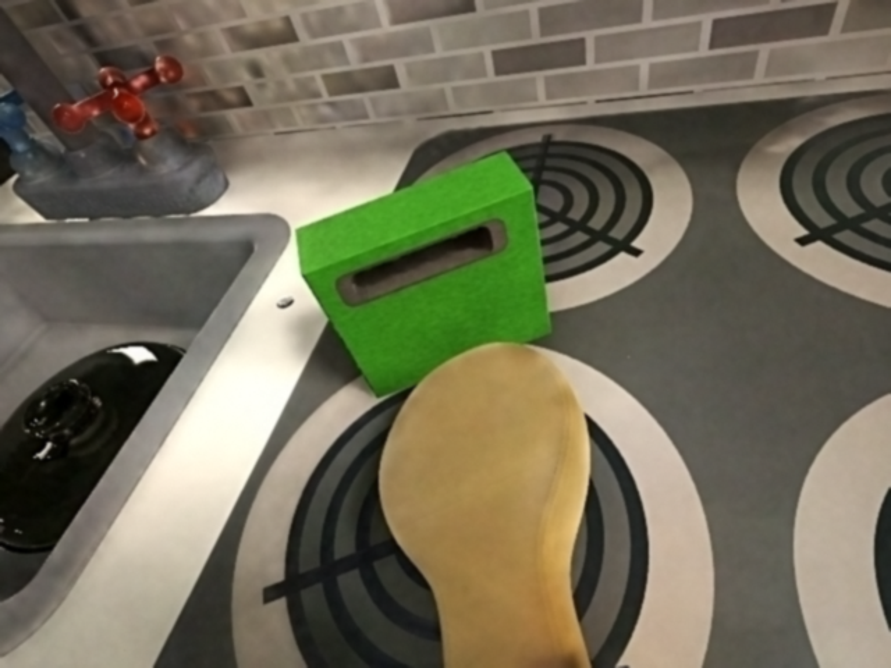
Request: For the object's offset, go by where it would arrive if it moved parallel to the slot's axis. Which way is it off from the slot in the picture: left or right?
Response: Right
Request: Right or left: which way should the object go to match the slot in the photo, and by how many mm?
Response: Left, 0.7 mm
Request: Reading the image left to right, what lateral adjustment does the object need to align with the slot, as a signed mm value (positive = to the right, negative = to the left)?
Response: -0.7 mm
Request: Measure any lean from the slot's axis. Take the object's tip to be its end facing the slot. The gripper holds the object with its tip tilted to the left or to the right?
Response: The tip is tilted to the right.
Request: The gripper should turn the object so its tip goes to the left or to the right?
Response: So the tip goes to the left.
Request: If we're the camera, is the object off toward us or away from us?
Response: away from us
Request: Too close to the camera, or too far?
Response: Too far.
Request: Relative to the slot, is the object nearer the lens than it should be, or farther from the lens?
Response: Farther
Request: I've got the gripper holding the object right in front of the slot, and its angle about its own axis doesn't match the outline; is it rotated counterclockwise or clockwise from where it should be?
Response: It's rotated 13° counterclockwise from where it should be.
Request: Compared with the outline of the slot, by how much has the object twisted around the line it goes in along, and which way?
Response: Anticlockwise, 13°.
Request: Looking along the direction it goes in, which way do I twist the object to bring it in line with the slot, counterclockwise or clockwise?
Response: Twist it 13° clockwise.
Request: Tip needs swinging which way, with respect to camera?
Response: Toward the camera.
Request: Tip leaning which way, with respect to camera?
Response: Away from the camera.
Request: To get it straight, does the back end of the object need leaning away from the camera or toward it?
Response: Away from the camera
